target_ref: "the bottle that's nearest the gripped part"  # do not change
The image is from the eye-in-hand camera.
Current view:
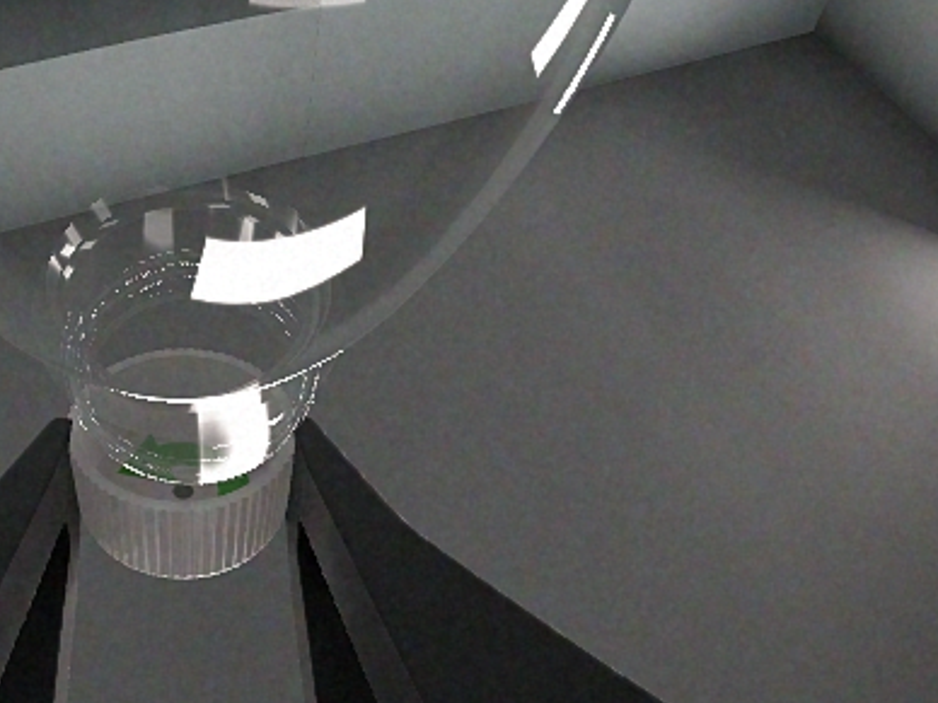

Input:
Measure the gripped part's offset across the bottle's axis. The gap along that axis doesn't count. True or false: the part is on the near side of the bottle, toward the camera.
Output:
False
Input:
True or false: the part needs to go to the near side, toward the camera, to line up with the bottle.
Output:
True
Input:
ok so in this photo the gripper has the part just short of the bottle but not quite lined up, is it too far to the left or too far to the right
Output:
too far to the left
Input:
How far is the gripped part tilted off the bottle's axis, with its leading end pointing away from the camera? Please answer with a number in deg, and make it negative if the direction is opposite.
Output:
17
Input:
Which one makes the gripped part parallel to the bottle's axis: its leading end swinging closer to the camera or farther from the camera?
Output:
closer
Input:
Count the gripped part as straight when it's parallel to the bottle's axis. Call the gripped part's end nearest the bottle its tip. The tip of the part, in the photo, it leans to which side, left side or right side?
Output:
right
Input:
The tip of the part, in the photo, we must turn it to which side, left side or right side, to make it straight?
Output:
left
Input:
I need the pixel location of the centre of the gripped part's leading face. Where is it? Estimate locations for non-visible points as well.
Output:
(181, 422)
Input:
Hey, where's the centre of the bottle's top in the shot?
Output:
(191, 381)
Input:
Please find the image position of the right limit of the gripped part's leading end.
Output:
(296, 417)
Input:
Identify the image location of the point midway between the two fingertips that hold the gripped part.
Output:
(182, 449)
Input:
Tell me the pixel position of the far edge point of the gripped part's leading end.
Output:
(177, 348)
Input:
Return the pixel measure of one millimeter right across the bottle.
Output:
8.3
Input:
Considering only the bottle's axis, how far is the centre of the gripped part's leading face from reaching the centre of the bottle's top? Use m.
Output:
0.0139 m
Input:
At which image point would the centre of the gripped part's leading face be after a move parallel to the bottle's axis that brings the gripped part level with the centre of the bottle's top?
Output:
(178, 370)
